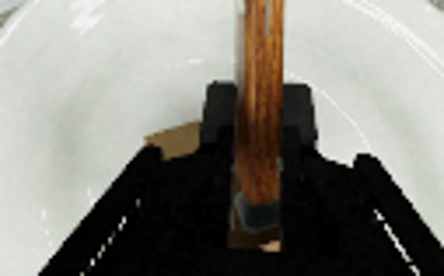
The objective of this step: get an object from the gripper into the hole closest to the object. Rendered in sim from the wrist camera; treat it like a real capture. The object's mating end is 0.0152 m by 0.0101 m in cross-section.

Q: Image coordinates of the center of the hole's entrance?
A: [260, 206]
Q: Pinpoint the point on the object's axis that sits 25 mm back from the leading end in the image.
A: [258, 120]
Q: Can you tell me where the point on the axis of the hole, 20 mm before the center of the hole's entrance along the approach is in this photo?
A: [245, 141]
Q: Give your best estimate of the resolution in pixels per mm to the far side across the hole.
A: 2.4
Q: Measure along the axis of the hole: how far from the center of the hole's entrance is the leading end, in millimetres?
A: 4 mm
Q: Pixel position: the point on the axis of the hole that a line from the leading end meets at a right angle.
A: [257, 193]
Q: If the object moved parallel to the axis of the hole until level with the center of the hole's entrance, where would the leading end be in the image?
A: [259, 200]
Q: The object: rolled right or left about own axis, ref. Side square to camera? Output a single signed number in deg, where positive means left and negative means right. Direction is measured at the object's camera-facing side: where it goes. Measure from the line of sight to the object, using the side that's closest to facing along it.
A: -16
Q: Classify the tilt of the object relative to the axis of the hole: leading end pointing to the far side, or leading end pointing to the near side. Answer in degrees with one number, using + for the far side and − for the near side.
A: 18
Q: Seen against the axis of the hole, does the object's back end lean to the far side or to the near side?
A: Near side
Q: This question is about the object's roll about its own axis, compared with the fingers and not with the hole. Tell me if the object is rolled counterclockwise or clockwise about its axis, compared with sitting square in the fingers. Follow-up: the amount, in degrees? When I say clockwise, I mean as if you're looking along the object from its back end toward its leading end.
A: 16° counterclockwise
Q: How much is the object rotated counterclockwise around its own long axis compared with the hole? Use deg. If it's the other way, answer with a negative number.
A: -1
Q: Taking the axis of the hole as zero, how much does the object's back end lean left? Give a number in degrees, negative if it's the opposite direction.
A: -10
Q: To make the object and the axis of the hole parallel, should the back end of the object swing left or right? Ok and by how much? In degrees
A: 10° left
